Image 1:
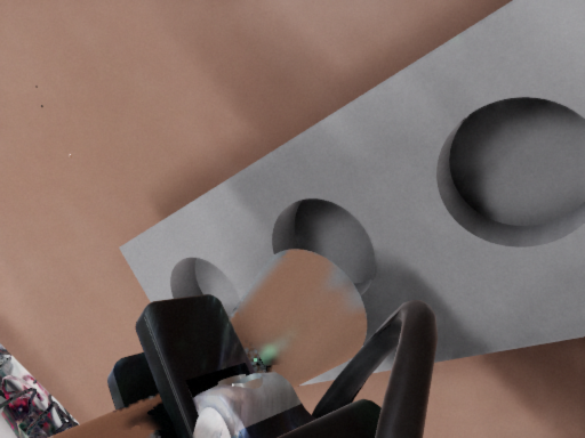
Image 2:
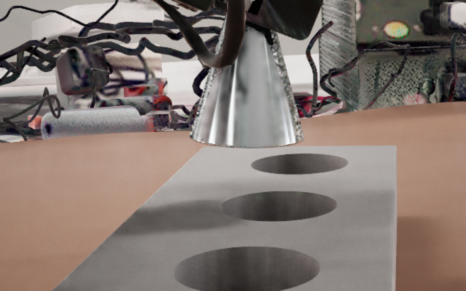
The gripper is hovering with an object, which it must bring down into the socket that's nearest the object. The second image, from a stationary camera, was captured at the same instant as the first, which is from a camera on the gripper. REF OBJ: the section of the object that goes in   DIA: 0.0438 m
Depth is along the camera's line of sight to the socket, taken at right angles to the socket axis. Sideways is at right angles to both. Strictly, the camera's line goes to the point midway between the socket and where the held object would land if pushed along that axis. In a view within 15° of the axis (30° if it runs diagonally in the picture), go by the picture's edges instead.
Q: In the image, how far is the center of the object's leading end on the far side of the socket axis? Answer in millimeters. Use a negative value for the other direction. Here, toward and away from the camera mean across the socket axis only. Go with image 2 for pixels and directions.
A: -3
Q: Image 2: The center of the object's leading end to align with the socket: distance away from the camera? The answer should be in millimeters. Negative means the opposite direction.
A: 3
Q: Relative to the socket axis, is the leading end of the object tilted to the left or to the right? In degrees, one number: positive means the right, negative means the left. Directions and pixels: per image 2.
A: -3
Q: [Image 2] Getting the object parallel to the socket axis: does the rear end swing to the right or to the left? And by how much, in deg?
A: left, 3 degrees
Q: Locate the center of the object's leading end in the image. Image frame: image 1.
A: (308, 308)
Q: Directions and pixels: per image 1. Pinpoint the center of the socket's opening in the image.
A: (320, 253)
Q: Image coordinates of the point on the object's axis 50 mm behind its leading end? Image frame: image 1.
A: (209, 395)
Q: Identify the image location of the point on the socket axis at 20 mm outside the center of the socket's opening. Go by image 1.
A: (295, 275)
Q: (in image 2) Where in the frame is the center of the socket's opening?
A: (278, 205)
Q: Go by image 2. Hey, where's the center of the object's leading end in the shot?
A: (246, 137)
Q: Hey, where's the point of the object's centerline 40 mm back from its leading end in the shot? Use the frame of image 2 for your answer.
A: (248, 32)
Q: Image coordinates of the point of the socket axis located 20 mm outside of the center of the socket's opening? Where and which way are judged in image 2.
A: (276, 155)
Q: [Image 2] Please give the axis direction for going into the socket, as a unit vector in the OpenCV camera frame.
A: [0.04, 0.98, 0.19]
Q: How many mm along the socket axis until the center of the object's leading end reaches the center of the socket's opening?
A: 28 mm
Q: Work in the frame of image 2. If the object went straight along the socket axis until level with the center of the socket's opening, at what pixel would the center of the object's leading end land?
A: (249, 207)
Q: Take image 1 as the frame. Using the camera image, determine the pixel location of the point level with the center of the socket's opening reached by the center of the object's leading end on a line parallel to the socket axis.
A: (341, 273)
